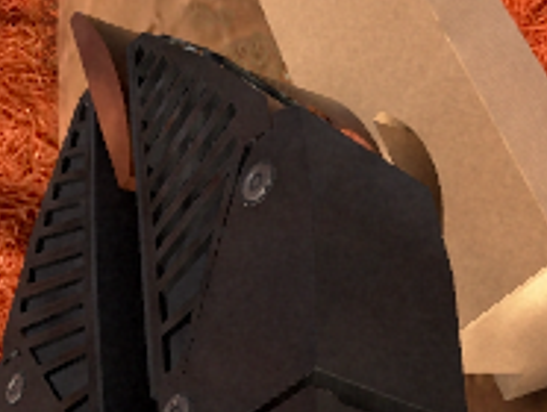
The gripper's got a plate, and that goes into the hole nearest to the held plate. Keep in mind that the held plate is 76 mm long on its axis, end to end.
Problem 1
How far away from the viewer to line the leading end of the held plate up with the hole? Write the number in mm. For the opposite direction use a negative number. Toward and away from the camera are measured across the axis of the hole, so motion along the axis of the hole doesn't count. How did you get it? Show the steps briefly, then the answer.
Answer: Leading end at [370, 157], hole at [414, 166]
Gap along the axis ≈ 21.8 mm
Pushed straight in, it lands at [433, 174]
Its miss has a component of 19.9 px toward the viewer
Scale that way ≈ 3.19 px/mm
Offset = 19.9 / 3.19 = 6.2 mm
=> 6.2

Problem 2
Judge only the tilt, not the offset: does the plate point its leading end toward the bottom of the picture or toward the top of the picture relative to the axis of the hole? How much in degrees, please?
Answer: 0°

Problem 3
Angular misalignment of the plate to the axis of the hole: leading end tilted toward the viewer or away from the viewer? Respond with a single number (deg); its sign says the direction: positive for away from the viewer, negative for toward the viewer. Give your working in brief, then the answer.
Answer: If it were straight, the plate would be seen about 45° from end-on
It's seen about 36° from end-on
Its back end leans 45 - 36 = 9° toward the viewer, so its leading end points away from the viewer
=> 9

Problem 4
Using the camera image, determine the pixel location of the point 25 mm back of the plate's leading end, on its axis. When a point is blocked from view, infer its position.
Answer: [298, 137]

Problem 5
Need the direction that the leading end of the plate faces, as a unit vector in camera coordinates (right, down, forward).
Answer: [0.59, 0.19, 0.78]

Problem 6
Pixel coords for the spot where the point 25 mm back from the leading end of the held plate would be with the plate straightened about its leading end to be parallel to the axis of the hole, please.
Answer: [284, 134]

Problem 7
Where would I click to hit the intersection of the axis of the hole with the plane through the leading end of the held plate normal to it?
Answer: [351, 149]
